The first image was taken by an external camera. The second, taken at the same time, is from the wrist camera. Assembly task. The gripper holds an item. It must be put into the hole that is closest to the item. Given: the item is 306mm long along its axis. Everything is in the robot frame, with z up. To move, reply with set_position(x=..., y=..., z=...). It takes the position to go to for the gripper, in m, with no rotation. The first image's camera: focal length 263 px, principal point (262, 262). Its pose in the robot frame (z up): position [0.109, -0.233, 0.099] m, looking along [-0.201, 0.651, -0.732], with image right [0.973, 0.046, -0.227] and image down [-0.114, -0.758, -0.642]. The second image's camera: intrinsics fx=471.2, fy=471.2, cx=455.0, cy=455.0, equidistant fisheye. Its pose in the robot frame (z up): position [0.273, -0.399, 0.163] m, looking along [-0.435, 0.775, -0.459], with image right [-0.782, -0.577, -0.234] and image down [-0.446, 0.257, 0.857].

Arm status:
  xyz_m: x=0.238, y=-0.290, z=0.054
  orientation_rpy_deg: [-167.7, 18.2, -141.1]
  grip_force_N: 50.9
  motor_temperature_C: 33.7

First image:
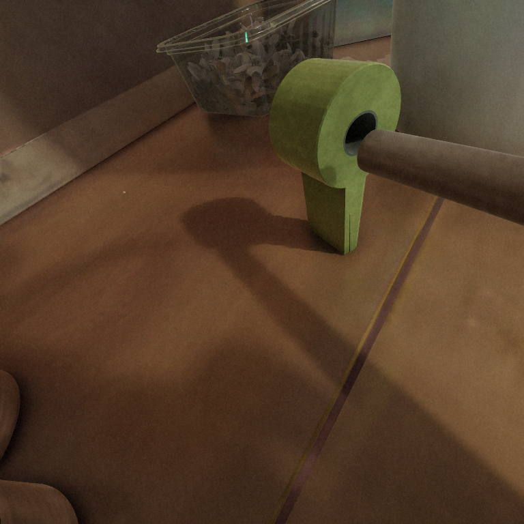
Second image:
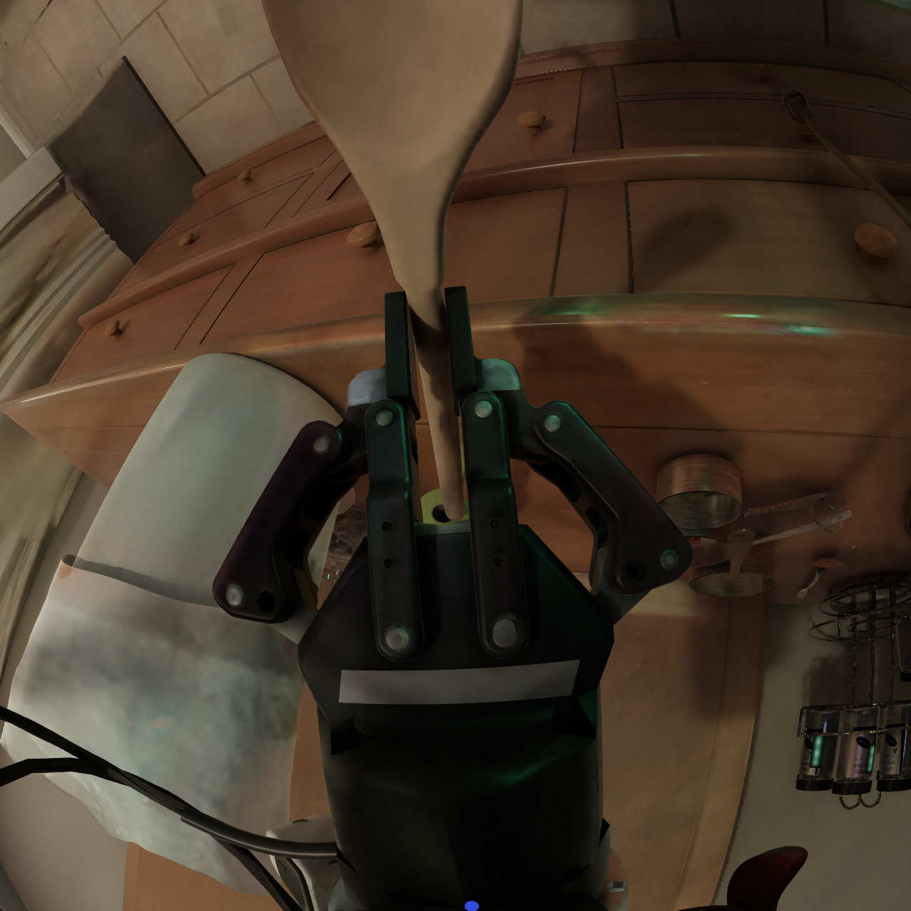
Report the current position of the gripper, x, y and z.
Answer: x=0.238, y=-0.290, z=0.054
